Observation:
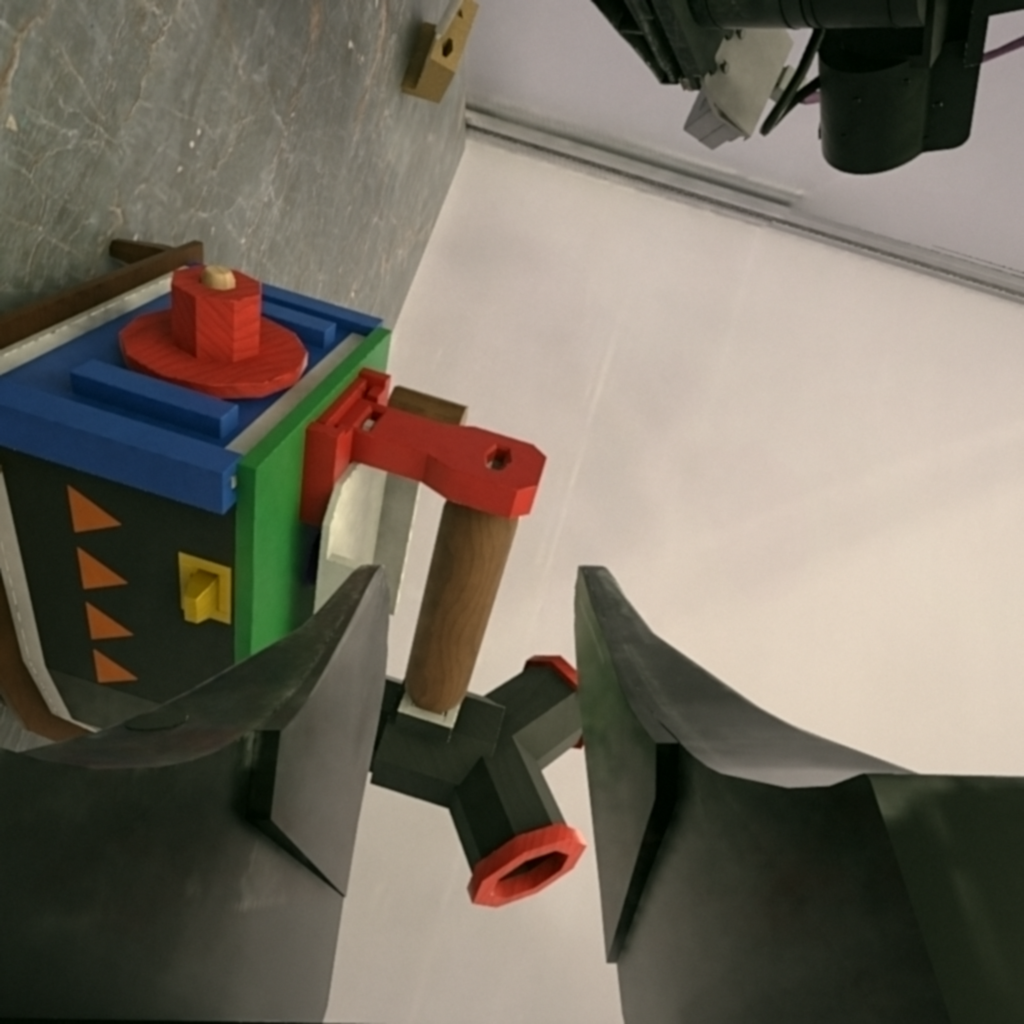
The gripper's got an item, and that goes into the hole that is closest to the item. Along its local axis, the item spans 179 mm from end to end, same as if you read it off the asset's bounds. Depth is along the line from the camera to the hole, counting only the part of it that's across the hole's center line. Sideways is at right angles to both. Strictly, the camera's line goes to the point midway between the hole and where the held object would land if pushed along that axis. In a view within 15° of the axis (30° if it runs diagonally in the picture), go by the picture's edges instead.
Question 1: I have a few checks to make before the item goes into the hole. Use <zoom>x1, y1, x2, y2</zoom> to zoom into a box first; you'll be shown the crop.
<zoom>390, 0, 490, 100</zoom>
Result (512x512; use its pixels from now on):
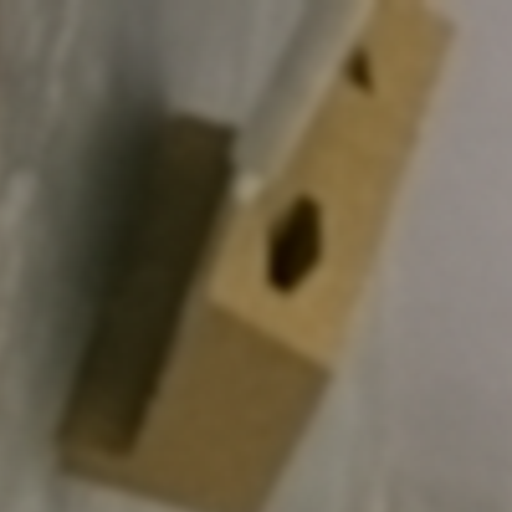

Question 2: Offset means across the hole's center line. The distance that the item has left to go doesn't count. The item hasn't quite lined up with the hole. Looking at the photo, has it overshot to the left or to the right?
It has overshot to the left.

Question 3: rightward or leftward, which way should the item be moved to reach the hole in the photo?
rightward

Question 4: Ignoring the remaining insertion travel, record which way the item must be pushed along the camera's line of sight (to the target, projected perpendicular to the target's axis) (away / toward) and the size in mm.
Toward, 4 mm

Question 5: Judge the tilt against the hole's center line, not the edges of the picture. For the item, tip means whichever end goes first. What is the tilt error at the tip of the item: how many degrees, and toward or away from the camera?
12.5° away from the camera

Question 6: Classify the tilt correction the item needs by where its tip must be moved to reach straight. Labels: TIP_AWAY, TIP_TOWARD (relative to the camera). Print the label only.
TIP_TOWARD

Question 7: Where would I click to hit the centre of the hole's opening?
(294, 243)

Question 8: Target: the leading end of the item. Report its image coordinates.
(250, 169)

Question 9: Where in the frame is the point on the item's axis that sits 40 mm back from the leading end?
(318, 41)

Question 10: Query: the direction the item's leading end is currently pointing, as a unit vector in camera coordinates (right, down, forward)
[-0.32, -0.20, 0.93]

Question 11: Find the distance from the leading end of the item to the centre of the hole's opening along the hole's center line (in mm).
3 mm

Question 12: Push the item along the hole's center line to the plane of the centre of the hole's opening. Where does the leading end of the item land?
(244, 182)

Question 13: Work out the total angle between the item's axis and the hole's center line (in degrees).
12.7°
